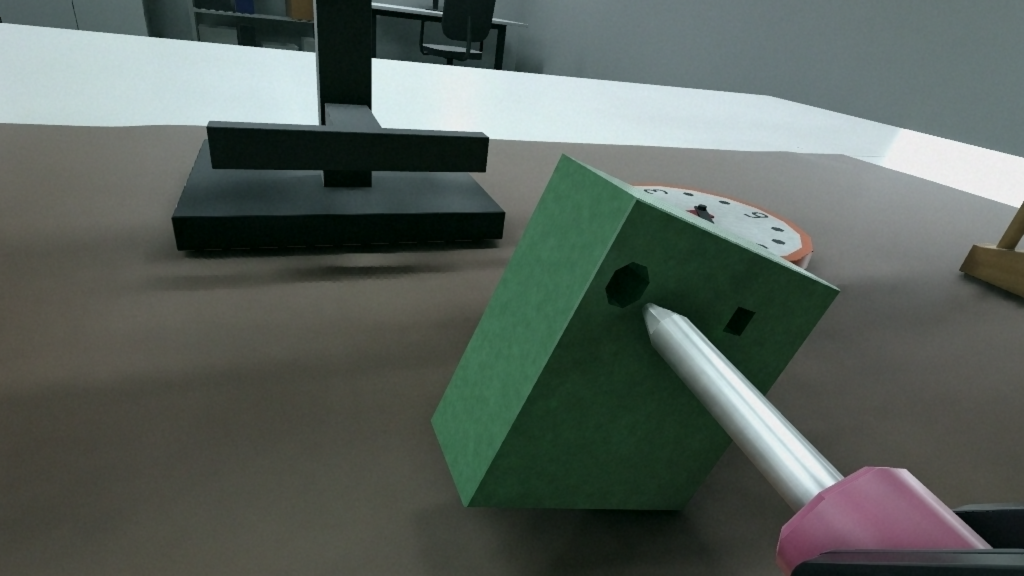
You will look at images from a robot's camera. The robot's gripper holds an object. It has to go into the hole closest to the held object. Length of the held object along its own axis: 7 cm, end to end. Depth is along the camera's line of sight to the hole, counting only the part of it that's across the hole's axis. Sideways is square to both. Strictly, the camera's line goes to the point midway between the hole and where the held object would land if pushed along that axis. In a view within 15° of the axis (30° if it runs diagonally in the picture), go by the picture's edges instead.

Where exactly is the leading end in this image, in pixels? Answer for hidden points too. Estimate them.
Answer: [646, 307]
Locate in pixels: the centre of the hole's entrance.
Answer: [627, 285]
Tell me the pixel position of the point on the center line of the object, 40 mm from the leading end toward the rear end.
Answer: [817, 493]
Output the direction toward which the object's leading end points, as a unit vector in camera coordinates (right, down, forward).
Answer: [-0.37, -0.57, 0.73]
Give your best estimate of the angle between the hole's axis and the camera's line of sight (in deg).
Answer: 46°
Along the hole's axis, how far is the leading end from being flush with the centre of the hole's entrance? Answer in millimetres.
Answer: 1.2 mm
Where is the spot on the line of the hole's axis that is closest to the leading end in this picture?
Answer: [631, 288]
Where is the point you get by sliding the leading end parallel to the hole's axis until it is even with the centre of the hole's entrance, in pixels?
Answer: [643, 304]
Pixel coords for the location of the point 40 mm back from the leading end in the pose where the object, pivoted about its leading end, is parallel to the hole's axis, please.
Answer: [833, 468]
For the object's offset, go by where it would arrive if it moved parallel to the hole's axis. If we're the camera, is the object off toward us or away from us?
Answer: away from us
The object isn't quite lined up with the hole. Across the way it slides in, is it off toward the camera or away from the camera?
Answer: away
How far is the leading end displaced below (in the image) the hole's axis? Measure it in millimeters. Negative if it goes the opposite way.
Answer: 0.8
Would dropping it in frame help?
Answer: No
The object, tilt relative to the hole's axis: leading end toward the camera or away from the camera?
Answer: Toward
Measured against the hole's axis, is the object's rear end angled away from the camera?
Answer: Yes
